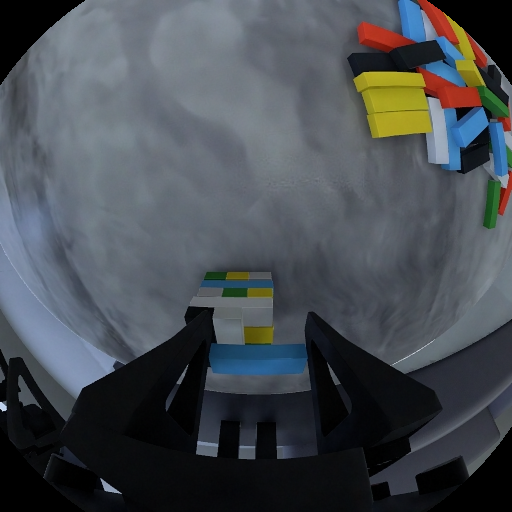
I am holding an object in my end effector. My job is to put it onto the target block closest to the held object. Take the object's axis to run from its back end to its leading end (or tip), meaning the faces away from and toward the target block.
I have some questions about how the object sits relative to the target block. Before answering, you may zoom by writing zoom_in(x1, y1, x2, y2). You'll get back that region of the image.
zoom_in(200, 280, 330, 410)
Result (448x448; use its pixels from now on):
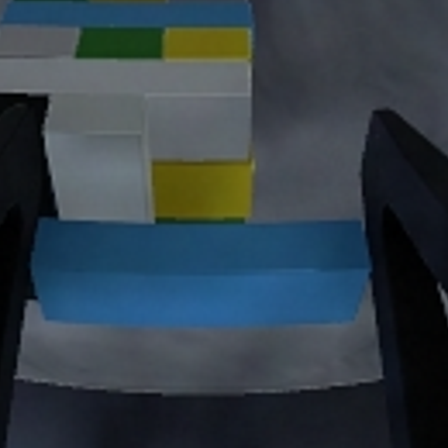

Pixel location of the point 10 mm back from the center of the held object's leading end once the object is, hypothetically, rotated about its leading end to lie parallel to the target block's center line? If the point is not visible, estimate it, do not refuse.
(199, 301)

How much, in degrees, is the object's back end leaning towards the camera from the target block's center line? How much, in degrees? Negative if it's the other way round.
0

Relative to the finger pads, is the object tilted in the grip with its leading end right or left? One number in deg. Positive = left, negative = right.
0

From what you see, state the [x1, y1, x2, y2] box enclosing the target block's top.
[148, 162, 254, 220]

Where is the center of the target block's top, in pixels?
(202, 193)

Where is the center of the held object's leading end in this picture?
(200, 252)

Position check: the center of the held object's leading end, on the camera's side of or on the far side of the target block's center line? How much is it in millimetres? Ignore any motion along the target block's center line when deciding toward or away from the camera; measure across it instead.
8.1 mm to the camera's side

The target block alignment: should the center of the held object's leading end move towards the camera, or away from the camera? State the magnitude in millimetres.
8.1 mm away

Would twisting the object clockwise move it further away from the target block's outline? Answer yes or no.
Yes

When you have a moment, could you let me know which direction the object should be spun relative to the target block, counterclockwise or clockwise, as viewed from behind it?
Counterclockwise

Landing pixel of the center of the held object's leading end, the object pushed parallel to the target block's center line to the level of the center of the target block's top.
(201, 164)

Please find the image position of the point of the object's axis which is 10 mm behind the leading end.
(200, 301)

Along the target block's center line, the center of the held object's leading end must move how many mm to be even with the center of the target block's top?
20.5 mm
